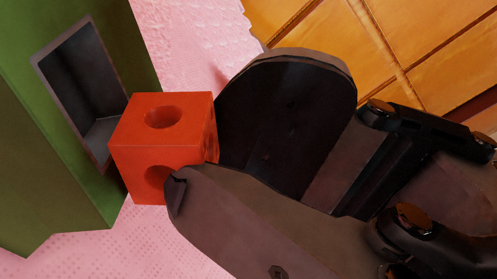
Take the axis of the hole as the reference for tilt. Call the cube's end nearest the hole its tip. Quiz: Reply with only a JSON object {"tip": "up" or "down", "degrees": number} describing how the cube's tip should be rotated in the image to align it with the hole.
{"tip": "down", "degrees": 8}

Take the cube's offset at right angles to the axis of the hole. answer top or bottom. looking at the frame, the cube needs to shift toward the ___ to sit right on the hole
top

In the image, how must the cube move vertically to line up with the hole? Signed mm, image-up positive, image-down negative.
+14 mm

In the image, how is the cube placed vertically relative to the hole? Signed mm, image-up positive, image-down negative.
-14 mm

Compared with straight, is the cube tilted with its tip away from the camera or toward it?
It's tilted with its tip toward the camera.

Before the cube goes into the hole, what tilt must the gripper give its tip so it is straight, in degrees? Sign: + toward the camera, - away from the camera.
-4°

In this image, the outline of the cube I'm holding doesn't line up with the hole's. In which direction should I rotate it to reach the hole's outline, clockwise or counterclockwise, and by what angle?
Clockwise, 6°.

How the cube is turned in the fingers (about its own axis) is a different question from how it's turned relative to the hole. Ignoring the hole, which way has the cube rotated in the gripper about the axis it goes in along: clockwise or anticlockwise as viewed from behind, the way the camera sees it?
anticlockwise

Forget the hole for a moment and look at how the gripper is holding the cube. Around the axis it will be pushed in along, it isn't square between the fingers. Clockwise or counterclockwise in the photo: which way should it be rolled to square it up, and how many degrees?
clockwise, 9 degrees

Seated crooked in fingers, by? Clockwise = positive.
-9°

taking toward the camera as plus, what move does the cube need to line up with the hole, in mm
+4 mm
